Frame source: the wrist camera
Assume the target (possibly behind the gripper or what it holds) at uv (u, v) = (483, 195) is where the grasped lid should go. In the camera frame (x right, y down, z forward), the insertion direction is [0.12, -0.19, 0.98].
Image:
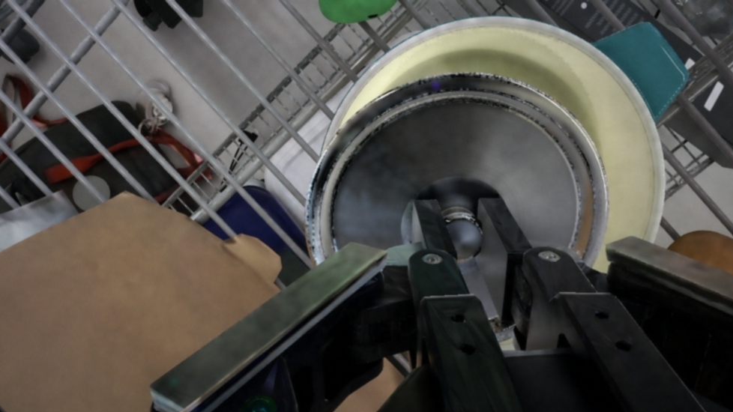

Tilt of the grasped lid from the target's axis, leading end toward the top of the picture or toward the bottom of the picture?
Up
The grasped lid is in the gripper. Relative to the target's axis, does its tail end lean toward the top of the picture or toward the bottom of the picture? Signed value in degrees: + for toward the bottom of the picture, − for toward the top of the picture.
12
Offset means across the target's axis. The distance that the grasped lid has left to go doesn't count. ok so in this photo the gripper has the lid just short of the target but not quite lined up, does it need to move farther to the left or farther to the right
farther to the right
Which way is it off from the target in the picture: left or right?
Left
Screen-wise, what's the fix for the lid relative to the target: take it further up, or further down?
Take it further up on the screen.
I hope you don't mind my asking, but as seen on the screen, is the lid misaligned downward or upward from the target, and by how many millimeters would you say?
Downward, 6.2 mm
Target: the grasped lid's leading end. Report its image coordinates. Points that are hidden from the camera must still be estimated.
(453, 222)
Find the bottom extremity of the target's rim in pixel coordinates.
(477, 349)
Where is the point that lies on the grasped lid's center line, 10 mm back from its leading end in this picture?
(457, 234)
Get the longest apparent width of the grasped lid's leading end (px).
260 px
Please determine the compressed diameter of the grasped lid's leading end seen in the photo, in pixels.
233 px
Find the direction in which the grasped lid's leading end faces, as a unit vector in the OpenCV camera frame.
[0.02, -0.39, 0.92]
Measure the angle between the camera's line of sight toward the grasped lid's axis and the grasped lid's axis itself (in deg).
25°
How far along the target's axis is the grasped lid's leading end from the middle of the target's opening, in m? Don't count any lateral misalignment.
Hard to tell when looking along the axis: about 0.0090 to 0.0300 m. A side view would settle it.
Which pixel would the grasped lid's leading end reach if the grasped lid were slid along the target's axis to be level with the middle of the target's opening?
(450, 211)
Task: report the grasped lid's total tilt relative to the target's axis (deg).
13°
